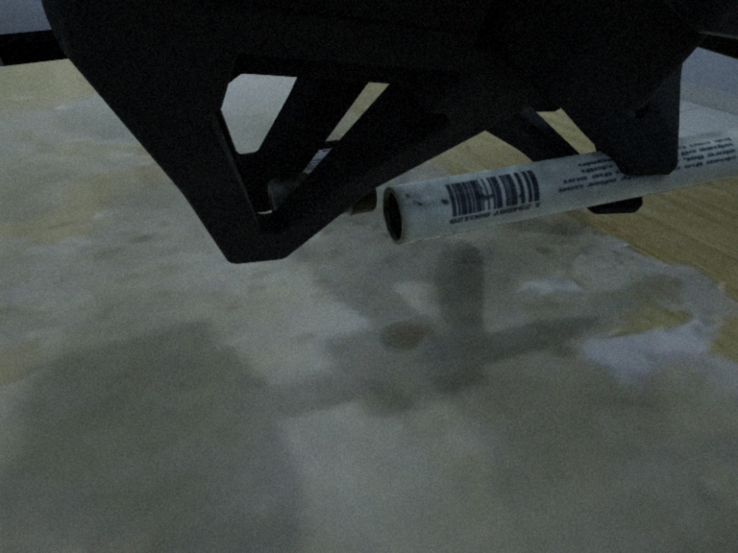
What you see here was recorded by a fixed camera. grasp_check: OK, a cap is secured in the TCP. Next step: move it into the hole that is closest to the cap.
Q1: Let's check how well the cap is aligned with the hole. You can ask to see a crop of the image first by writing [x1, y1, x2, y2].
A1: [250, 90, 460, 300]
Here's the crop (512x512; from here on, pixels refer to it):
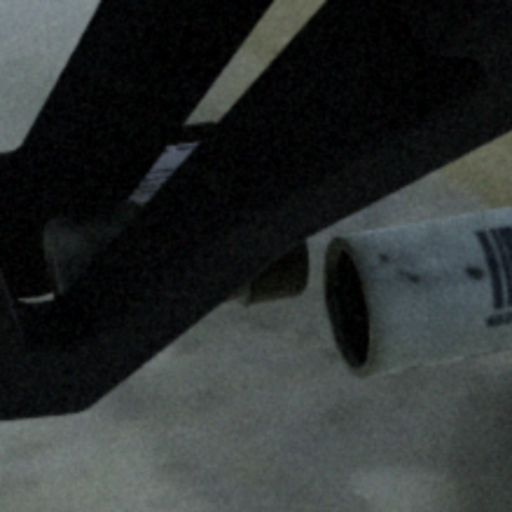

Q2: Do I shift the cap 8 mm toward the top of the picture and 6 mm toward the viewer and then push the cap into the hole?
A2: No. That move goes the wrong way. Shift the cap 8 mm toward the bottom of the picture and 6 mm toward the viewer. Then slide it straight in.
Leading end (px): (291, 241)
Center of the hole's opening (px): (346, 308)
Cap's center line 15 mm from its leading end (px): (151, 268)
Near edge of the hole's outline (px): (366, 307)
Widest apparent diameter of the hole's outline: 121 px
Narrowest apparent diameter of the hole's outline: 37 px
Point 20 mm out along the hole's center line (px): (152, 344)
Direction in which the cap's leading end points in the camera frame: [0.94, -0.23, 0.25]
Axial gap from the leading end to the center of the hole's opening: 3 mm
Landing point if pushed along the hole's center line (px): (316, 236)
